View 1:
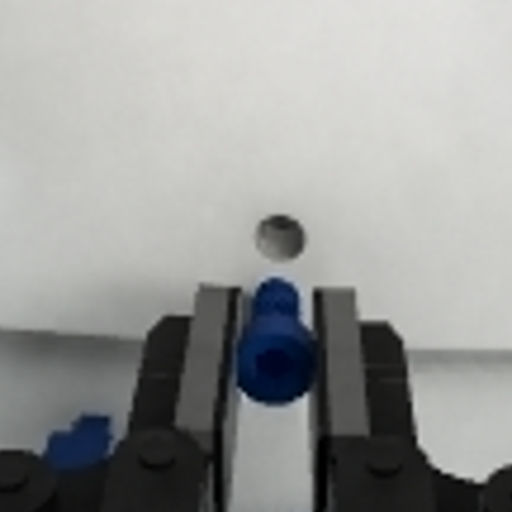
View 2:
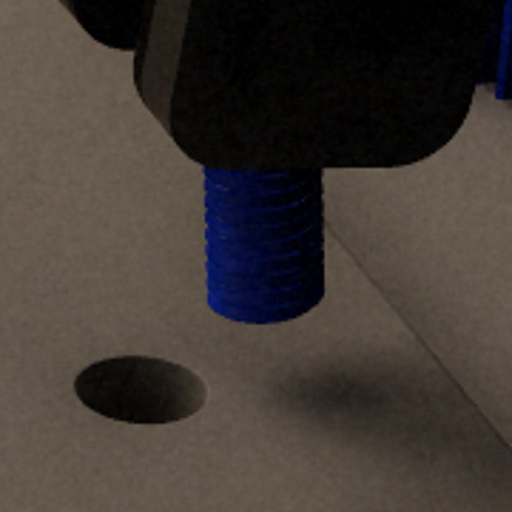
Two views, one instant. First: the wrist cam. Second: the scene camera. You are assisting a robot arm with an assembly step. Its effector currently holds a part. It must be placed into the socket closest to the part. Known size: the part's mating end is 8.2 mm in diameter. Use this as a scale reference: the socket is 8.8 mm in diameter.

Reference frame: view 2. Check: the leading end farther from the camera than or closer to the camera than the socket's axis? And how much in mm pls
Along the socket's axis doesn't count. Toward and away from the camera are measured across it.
Farther, 3.6 mm
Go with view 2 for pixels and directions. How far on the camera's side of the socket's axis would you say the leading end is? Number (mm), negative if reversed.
-3.6
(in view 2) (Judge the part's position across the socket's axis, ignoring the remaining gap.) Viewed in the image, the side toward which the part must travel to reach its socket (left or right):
Left
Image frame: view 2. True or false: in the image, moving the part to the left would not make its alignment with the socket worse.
True
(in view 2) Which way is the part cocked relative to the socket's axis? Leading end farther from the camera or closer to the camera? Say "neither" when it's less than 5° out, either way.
neither
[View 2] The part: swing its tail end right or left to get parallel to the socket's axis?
Right
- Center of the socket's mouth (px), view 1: (279, 239)
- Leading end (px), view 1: (276, 299)
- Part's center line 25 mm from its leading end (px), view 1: (275, 361)
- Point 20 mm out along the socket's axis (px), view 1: (274, 292)
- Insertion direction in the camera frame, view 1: [0.03, -0.20, 0.98]
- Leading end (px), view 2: (265, 295)
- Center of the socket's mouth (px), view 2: (141, 388)
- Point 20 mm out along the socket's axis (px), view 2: (161, 133)
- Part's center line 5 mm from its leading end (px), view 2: (264, 232)
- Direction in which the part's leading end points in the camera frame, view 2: [0.01, 0.87, 0.48]
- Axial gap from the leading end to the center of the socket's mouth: 6.1 mm
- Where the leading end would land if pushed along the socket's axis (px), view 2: (258, 372)
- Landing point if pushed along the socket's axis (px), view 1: (278, 283)
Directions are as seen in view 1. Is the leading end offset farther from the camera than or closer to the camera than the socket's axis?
Farther
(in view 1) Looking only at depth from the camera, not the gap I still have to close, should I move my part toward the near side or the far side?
Toward the near side.
